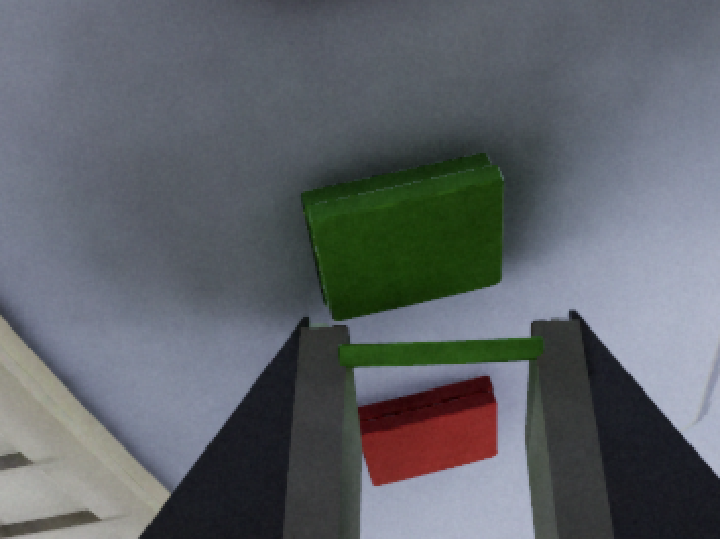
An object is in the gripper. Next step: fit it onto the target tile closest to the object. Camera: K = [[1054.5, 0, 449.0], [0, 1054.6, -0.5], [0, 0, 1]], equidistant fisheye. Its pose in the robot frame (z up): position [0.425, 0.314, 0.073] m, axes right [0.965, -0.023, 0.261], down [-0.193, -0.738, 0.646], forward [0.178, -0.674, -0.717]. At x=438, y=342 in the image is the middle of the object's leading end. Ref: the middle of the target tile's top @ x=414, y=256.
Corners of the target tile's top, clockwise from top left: x=309, y=222, x=506, y=178, x=503, y=284, x=332, y=324
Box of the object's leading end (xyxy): [336, 335, 544, 345]
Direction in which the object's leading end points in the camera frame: [-0.04, -0.94, 0.33]
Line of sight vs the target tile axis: 57 degrees
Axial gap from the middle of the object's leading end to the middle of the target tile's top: 10.8 mm
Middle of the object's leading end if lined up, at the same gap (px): x=434, y=322
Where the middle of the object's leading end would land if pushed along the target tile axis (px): x=418, y=278
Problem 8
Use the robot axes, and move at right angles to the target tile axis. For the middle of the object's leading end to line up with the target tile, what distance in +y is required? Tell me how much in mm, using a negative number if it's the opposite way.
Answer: 5.7
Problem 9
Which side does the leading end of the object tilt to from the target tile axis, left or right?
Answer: Right
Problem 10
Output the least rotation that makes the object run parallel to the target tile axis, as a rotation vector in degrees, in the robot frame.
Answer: [-29, 12, 0]
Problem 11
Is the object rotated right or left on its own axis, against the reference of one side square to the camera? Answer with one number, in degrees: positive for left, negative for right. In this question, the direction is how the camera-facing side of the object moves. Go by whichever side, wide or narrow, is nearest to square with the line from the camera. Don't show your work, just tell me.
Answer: -2
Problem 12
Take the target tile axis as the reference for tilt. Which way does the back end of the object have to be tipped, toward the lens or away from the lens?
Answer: Toward the lens
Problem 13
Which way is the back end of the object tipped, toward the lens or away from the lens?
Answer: Away from the lens
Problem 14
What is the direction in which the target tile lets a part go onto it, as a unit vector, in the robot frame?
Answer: [0.00, 0.00, -1.00]
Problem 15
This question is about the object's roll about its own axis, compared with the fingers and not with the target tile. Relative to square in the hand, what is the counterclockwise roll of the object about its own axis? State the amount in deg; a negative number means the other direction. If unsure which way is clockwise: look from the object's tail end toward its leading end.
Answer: -1
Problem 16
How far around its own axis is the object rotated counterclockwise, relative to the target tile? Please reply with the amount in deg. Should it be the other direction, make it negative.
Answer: 1
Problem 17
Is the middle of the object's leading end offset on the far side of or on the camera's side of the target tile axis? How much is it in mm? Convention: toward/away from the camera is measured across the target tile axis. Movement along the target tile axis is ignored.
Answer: Far side, 5.7 mm
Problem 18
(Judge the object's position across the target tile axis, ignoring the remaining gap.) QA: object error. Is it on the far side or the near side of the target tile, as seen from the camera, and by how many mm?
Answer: Far side, 5.7 mm
